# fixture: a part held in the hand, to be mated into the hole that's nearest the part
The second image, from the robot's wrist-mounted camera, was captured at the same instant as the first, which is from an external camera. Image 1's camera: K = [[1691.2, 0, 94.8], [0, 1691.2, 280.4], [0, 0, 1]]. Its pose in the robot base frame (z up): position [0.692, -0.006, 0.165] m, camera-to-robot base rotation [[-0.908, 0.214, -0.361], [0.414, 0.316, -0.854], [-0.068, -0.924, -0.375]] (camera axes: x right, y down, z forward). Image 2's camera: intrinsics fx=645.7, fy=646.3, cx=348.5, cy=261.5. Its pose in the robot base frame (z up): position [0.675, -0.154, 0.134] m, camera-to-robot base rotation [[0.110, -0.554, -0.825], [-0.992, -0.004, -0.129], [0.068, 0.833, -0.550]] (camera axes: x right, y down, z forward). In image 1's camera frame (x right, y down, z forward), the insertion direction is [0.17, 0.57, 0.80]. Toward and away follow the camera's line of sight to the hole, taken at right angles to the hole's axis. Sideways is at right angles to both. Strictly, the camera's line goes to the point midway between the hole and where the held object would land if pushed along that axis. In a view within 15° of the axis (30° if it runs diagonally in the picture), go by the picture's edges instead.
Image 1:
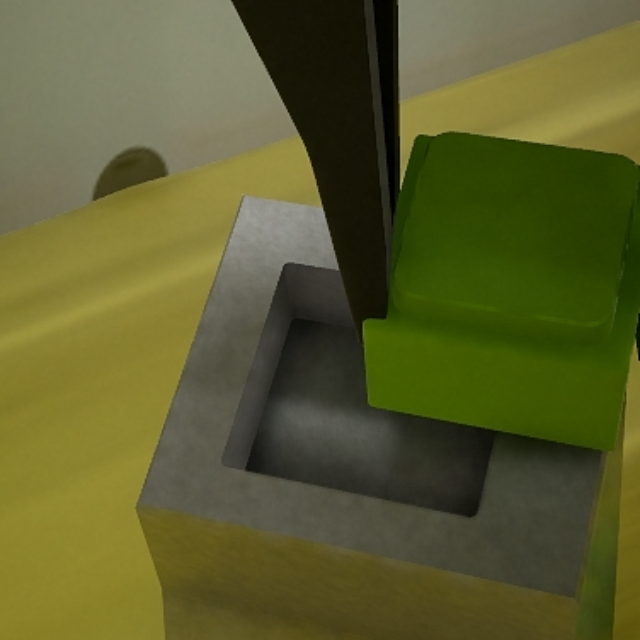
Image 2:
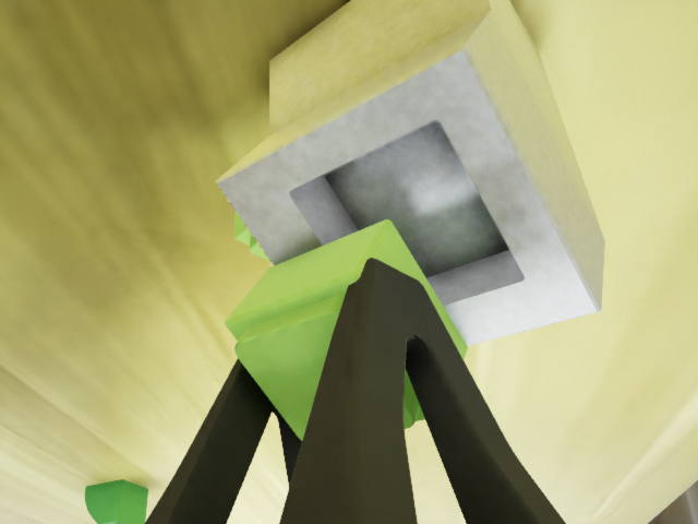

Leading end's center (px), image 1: (510, 329)
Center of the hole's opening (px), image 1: (374, 382)
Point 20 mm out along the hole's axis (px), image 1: (368, 298)
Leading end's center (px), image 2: (365, 307)
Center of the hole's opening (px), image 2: (402, 234)
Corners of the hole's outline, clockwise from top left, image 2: (287, 192), (437, 118), (526, 280), (375, 326)
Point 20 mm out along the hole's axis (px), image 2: (369, 294)
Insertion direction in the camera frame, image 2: [0.34, -0.52, 0.78]
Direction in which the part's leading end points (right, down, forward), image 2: [0.34, -0.52, 0.78]
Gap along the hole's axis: 0.8 mm
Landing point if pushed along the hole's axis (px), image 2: (366, 305)
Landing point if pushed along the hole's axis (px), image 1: (510, 332)
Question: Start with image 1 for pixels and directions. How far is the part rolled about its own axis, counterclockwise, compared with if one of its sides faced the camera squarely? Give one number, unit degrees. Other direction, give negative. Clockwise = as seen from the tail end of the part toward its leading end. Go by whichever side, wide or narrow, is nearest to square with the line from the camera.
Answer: -8
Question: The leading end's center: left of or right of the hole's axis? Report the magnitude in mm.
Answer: Right, 17.9 mm
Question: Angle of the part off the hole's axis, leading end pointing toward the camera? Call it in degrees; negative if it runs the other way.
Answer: 0
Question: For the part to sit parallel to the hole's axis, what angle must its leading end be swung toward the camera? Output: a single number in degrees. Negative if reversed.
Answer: 0
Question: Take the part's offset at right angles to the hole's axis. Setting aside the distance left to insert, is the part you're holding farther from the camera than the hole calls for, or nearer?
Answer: Farther
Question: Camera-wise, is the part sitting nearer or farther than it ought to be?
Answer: farther
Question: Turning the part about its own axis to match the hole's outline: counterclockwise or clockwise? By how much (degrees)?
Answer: 0°
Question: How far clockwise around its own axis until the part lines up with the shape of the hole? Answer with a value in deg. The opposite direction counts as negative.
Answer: 0
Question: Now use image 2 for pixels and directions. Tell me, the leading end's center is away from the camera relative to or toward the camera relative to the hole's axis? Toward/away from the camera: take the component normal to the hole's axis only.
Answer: Away
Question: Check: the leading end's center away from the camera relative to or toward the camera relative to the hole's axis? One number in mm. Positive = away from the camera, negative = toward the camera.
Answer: +19.6
